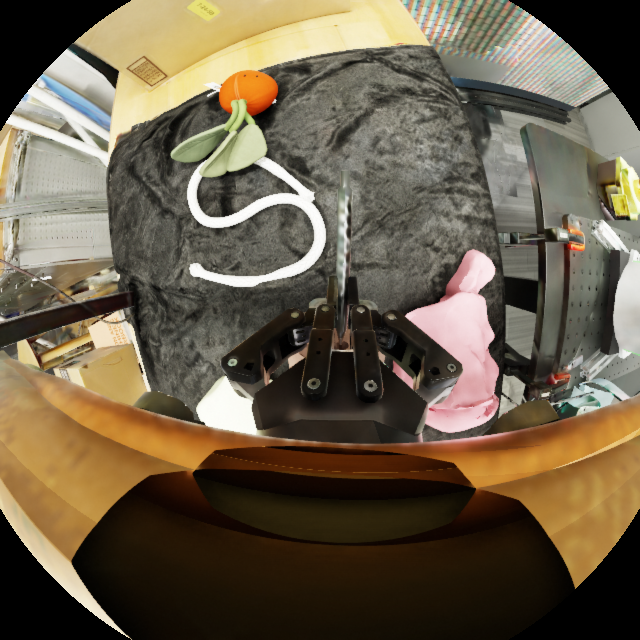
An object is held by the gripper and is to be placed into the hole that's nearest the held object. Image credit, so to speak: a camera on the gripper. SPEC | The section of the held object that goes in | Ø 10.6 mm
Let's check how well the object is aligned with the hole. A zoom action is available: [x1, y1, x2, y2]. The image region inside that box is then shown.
[290, 280, 390, 380]
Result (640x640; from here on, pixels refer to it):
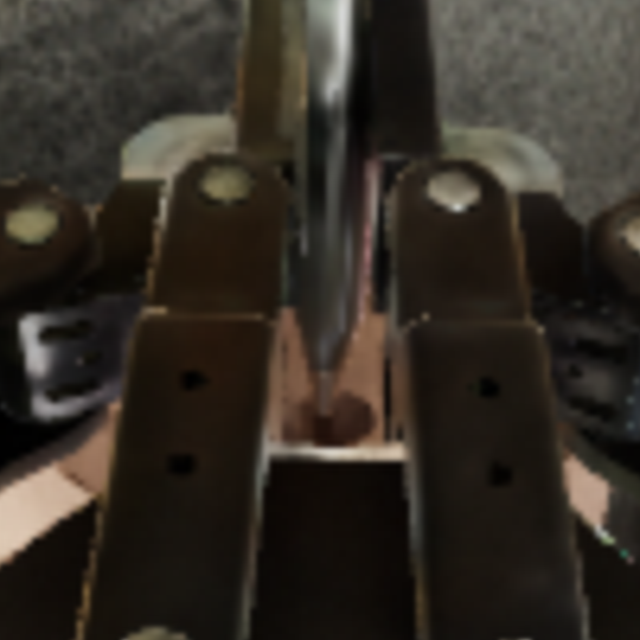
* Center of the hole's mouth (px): [333, 418]
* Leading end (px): [322, 411]
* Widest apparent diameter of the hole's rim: 85 px
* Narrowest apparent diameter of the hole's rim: 56 px
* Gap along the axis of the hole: 2.8 mm
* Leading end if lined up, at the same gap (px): [334, 402]
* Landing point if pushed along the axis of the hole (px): [321, 426]

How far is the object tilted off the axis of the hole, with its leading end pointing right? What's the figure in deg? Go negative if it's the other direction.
-1

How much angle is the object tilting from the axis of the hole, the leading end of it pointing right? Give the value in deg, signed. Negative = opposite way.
-1

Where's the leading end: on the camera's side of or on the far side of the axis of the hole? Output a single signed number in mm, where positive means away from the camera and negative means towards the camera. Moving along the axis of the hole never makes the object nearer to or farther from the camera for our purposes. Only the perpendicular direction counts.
-1.9
